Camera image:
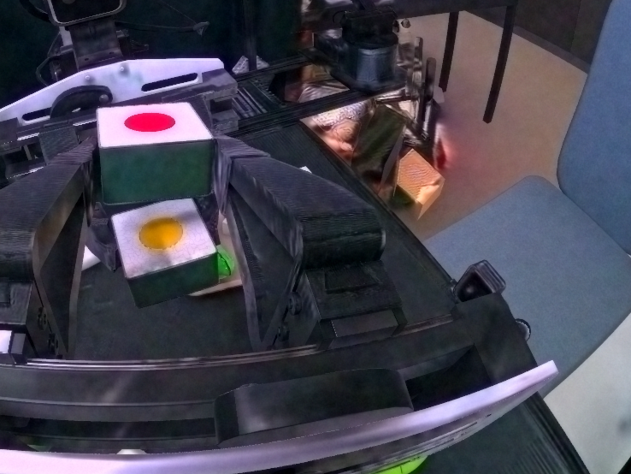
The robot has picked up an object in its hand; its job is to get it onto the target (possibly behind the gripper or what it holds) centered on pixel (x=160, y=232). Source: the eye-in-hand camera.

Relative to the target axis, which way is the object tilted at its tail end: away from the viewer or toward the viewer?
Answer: Away
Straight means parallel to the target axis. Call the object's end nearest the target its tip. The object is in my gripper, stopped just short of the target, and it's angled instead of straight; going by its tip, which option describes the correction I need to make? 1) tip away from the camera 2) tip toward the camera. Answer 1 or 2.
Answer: 1
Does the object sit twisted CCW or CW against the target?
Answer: It sits twisted 5° CW.
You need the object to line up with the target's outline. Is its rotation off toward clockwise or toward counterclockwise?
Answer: It's off toward clockwise.
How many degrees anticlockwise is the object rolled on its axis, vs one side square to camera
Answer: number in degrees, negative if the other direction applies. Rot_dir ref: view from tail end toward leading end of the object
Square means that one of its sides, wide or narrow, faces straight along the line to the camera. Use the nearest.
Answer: 8
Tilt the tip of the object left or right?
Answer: Right
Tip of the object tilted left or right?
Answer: Left
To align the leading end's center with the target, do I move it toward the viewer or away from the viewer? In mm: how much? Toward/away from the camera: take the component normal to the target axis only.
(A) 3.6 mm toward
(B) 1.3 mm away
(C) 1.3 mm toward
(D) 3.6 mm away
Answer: A
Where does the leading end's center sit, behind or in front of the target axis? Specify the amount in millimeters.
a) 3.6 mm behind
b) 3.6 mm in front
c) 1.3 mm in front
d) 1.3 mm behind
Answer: a
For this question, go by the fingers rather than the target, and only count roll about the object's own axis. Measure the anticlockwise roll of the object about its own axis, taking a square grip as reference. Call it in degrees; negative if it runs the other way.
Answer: 7
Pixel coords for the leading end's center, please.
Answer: (150, 175)
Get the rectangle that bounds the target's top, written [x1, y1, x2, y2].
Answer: [109, 191, 220, 280]
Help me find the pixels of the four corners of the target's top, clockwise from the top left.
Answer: (109, 214), (190, 191), (220, 252), (124, 280)
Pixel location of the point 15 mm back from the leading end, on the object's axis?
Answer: (150, 139)
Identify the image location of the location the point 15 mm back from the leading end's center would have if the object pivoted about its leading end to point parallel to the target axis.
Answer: (144, 143)
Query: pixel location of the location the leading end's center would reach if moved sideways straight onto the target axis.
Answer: (150, 181)
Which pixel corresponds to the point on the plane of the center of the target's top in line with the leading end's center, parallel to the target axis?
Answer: (160, 226)
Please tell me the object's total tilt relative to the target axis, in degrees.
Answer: 13
